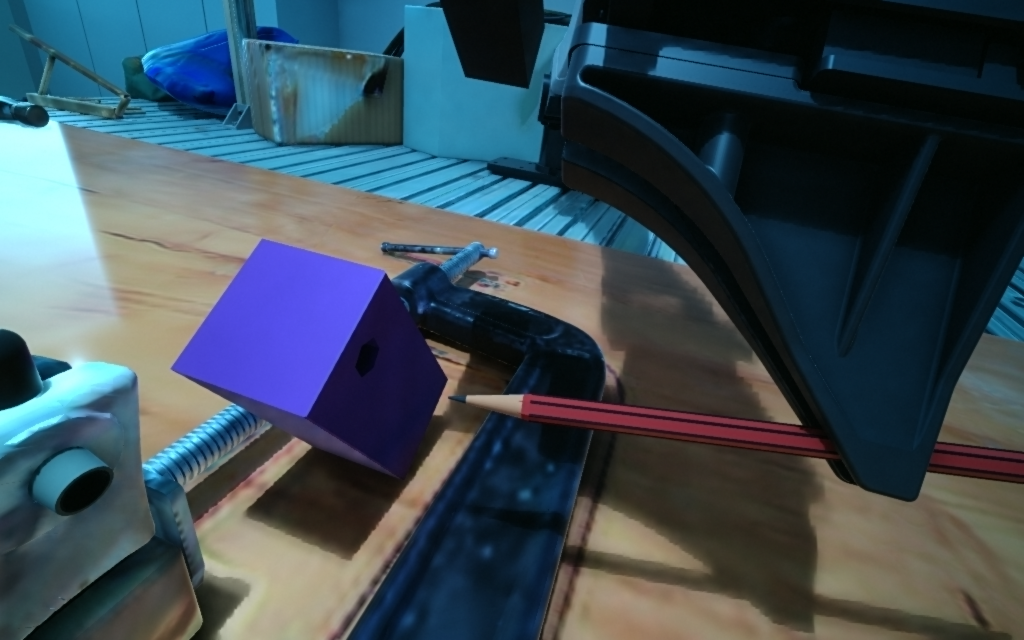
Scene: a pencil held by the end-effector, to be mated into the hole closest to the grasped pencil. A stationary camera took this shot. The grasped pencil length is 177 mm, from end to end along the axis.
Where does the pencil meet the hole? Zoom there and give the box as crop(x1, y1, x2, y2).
crop(340, 280, 660, 600)
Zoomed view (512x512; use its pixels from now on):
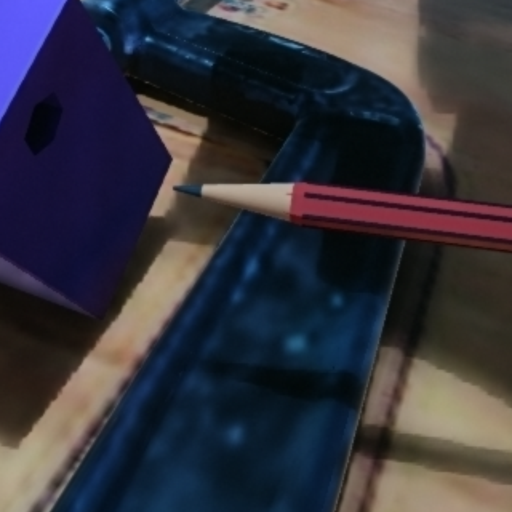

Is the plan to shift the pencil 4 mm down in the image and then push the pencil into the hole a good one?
Not yet. That move goes the wrong way. Swing the pencil's tail end 10 deg down in the image and 5 deg closer to the camera, pivoting on its leading end. Shift the pencil 4 mm up in the image. Then push it straight in.

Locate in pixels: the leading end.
(173, 187)

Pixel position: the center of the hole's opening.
(44, 123)

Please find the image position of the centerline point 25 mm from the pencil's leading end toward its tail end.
(322, 206)

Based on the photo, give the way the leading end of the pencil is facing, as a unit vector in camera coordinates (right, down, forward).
[-0.99, -0.10, 0.12]

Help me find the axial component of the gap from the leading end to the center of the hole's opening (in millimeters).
26

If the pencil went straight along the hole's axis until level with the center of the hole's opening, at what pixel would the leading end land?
(36, 144)
